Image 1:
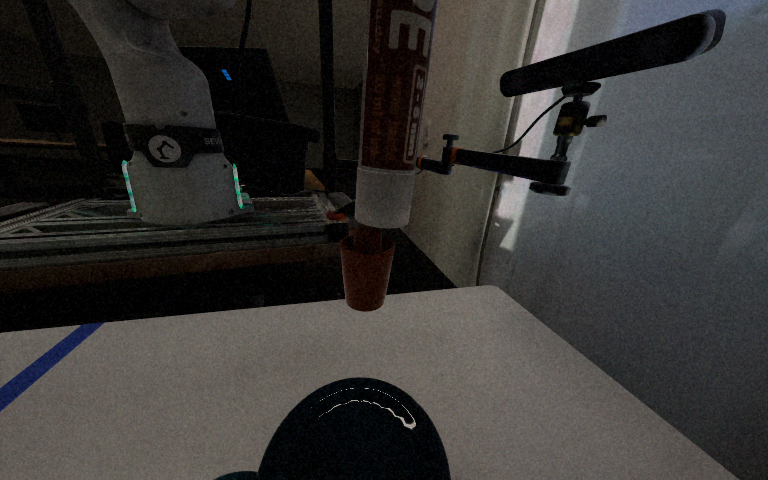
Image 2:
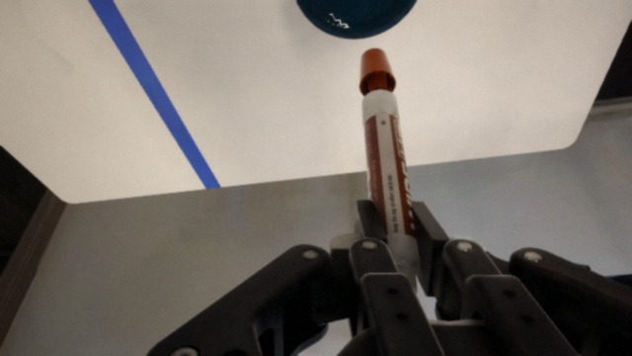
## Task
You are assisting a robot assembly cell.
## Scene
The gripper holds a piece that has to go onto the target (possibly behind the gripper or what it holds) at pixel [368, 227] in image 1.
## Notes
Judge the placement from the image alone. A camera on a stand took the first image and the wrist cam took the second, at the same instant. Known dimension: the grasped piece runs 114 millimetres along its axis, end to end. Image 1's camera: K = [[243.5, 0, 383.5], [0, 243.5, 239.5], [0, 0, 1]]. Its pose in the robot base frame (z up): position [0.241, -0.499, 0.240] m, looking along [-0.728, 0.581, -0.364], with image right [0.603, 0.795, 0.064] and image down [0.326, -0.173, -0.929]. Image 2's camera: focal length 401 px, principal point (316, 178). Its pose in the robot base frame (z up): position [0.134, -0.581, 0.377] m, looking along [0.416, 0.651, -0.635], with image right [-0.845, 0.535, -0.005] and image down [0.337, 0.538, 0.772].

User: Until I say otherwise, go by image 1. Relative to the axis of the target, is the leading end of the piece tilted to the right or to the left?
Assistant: Left
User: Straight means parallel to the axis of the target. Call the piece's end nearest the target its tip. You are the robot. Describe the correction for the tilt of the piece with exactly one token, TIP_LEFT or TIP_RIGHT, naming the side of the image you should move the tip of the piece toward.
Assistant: TIP_RIGHT
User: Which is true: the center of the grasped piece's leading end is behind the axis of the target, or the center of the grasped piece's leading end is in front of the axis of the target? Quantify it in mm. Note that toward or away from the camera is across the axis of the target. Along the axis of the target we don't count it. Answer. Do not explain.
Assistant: 0.7 mm behind
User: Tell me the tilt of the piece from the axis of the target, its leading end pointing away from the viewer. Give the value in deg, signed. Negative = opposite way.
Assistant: +1
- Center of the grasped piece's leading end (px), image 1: (381, 219)
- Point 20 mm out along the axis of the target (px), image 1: (371, 164)
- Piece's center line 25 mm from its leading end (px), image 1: (389, 138)
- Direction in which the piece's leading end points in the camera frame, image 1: [-0.10, 0.92, 0.37]
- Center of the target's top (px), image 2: (378, 92)
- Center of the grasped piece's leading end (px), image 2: (379, 102)
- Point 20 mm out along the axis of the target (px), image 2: (382, 119)
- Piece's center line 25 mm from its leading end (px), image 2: (383, 138)
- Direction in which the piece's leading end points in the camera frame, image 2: [0.02, -0.79, 0.61]
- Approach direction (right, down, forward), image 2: [0.00, -0.77, 0.64]
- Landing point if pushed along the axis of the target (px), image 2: (378, 99)
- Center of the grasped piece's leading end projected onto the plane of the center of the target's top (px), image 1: (381, 227)
